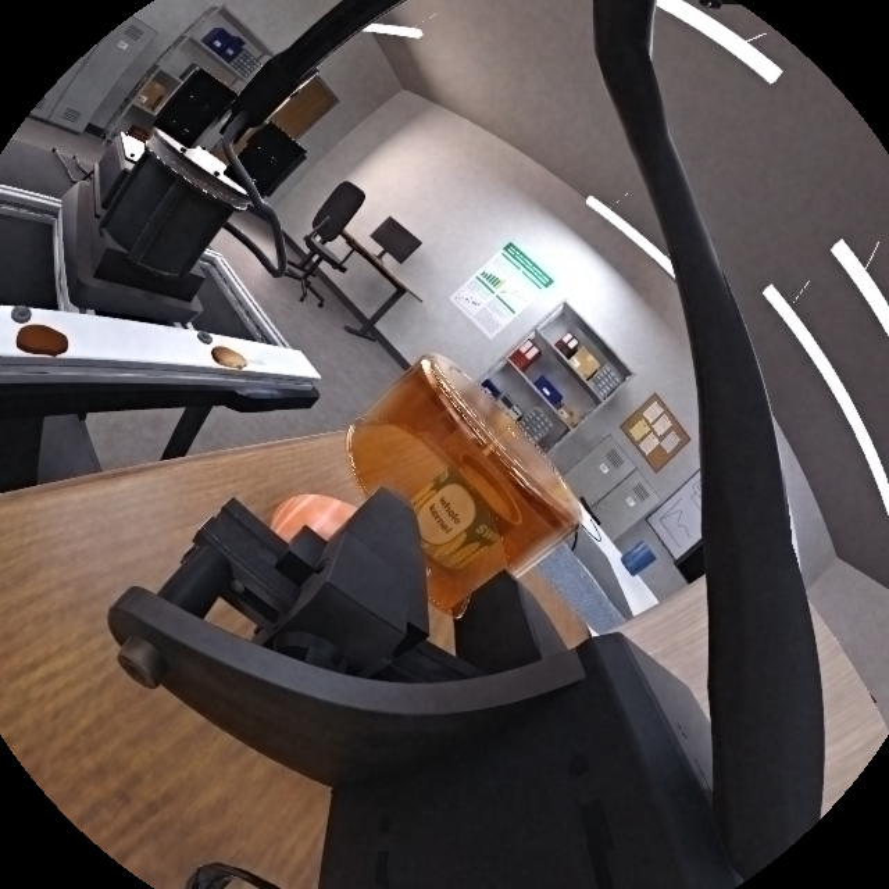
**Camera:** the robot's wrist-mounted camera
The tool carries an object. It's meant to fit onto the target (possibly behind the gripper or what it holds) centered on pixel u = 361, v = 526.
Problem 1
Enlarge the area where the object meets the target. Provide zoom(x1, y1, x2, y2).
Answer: zoom(270, 410, 530, 670)
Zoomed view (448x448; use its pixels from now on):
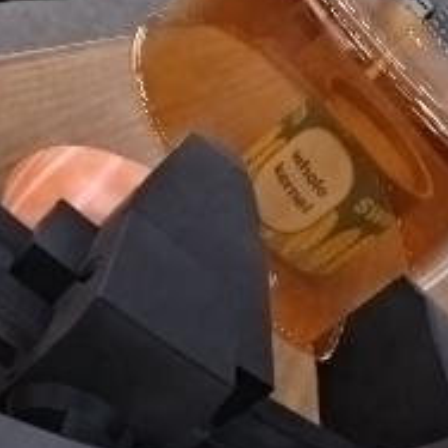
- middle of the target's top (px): (157, 201)
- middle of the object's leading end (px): (285, 155)
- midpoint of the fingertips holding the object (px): (284, 264)
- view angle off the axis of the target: 57 degrees
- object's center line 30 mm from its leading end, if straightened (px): (387, 65)
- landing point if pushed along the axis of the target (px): (184, 242)
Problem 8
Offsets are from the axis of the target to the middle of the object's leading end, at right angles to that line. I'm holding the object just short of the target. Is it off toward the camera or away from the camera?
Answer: It's off toward the camera.
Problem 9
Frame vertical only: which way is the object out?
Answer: Toward the bottom
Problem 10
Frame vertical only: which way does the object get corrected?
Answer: Toward the top
